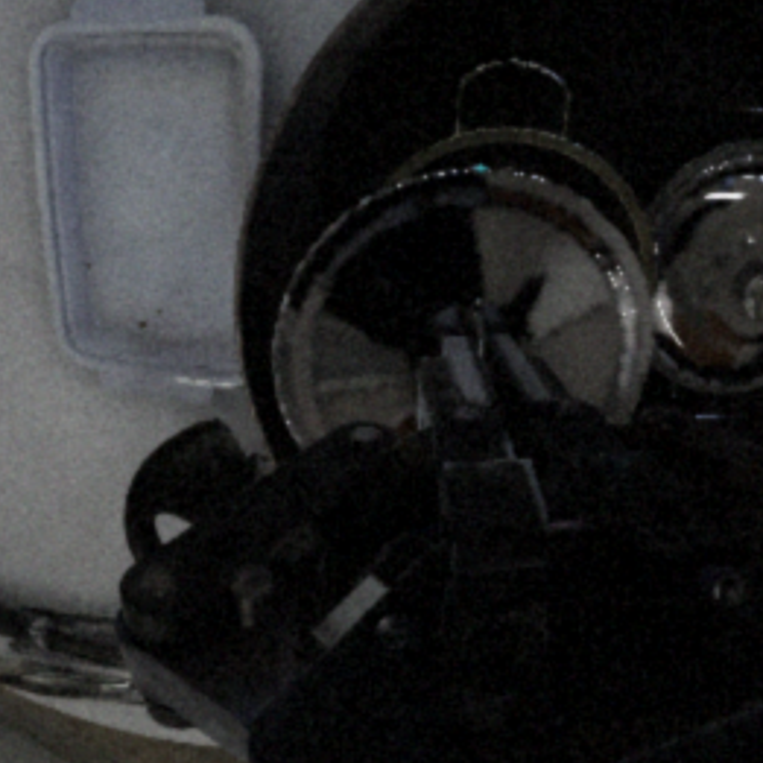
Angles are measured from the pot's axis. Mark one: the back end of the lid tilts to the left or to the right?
right
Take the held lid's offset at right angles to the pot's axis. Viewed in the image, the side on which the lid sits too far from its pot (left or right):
Left
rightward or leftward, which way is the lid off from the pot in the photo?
leftward
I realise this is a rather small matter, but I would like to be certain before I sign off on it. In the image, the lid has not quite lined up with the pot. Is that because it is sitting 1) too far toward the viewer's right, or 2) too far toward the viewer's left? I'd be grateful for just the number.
2
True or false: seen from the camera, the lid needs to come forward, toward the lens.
True
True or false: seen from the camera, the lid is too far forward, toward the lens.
False
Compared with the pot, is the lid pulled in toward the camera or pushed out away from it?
Pushed out
